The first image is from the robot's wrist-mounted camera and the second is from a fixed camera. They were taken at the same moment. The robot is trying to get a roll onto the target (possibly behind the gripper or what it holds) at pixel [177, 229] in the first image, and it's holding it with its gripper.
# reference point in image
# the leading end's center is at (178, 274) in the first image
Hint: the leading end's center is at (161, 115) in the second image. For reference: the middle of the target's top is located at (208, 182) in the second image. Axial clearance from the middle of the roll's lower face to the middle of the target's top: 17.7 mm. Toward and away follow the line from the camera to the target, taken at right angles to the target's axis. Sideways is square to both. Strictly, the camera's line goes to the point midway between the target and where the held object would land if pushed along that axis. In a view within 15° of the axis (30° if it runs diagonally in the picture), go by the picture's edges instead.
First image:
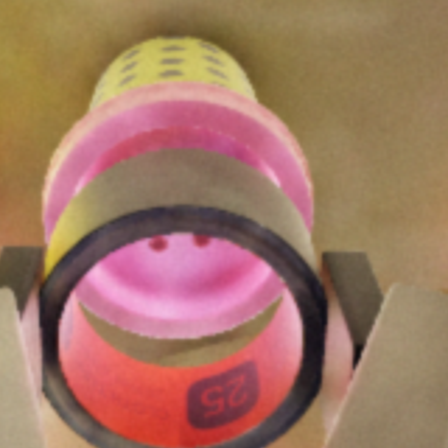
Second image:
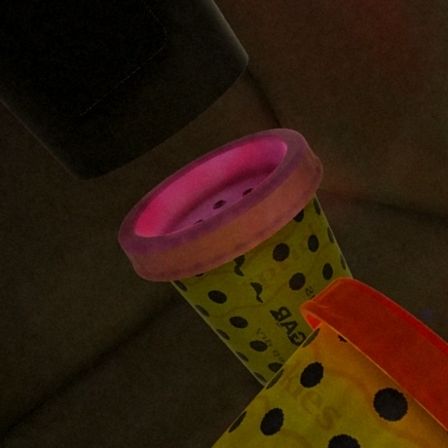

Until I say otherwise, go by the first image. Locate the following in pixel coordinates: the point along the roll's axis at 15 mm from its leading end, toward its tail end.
(178, 313)
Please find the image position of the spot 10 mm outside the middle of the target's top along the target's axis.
(178, 256)
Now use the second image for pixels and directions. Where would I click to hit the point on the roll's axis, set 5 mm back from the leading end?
(145, 95)
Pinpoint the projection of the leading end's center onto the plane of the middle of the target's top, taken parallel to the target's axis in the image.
(206, 184)
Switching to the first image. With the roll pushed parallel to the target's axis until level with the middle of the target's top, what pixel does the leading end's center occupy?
(176, 226)
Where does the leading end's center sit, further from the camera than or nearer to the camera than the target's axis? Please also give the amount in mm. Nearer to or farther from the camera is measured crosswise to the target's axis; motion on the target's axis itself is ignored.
1 mm nearer
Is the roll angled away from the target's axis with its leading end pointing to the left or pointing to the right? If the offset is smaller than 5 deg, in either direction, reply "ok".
ok
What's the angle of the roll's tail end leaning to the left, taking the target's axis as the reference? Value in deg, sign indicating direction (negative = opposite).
0.7
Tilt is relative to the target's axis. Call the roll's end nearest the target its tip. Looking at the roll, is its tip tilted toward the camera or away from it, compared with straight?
away
